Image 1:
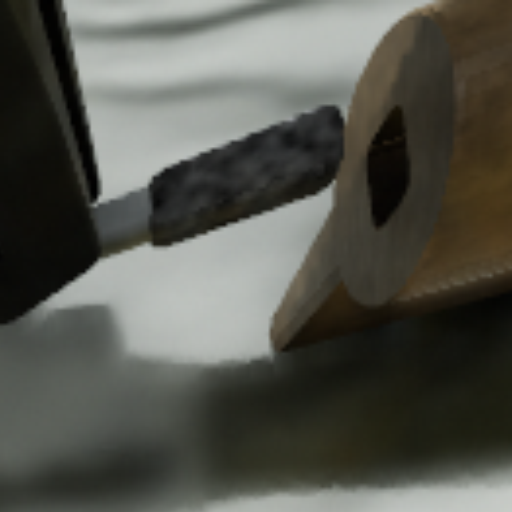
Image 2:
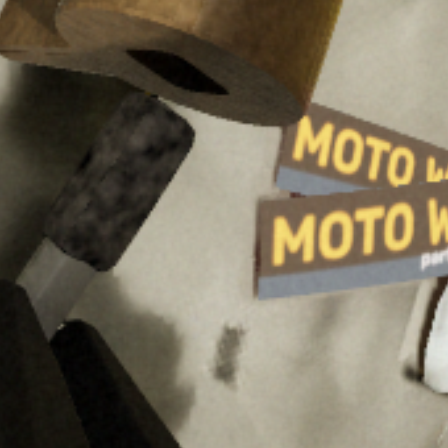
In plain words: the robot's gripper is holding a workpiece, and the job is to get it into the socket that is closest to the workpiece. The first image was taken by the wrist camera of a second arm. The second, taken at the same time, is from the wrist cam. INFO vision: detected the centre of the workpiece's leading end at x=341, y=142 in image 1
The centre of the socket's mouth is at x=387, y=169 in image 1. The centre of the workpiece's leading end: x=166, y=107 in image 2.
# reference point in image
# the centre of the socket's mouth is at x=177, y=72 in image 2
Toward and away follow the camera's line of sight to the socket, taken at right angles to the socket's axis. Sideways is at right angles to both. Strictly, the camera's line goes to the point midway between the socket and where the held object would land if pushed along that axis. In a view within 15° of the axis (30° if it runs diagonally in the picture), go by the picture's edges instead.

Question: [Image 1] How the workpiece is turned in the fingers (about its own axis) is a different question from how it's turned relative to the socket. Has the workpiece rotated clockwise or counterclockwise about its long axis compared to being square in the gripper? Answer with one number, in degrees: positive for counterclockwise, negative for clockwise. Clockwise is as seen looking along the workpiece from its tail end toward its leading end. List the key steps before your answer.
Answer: Across its leading end, its midline runs from x=340, y=109 to x=341, y=176
Square in the fingers, that would run from x=339, y=115 to x=343, y=170
So it's rolled about 14° clockwise
=> -14
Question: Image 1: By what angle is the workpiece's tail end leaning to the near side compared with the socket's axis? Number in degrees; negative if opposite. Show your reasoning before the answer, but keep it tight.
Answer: If it were straight, the workpiece would be seen about 72° from end-on
It's seen about 83° from end-on
Its tail end leans 83 - 72 = 11° to the far side, so its leading end points to the near side
=> -11
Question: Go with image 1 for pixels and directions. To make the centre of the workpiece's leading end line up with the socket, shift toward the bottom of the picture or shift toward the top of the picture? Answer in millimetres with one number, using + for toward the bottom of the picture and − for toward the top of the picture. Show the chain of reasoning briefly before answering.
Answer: Leading end at x=341, y=142, socket at x=387, y=169
Gap along the axis ≈ 5.7 mm
Pushed straight in, it lands at x=400, y=122
Its miss has a component of 44.2 px toward the top of the picture
Scale that way ≈ 9.17 px/mm
Offset = 44.2 / 9.17 = 4.8 mm
=> 4.8
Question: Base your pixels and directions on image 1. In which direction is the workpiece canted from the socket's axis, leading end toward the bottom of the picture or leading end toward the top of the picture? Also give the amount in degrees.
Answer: Up, 1°
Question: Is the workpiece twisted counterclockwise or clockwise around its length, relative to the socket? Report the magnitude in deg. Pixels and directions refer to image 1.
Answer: Clockwise, 1°
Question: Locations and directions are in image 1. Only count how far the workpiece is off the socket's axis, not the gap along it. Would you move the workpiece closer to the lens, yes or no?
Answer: No
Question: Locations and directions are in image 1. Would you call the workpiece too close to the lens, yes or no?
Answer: Yes
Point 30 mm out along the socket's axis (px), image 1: x=109, y=261
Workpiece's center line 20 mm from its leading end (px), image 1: x=146, y=215
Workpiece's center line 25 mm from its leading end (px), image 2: x=46, y=292
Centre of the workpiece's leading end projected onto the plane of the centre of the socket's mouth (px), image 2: x=184, y=62
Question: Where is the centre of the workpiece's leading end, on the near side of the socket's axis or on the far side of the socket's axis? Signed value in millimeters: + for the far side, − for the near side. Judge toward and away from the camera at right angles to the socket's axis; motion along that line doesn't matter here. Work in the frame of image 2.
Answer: -5.3
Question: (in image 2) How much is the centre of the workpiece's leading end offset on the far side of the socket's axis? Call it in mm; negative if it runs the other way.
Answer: -5.3
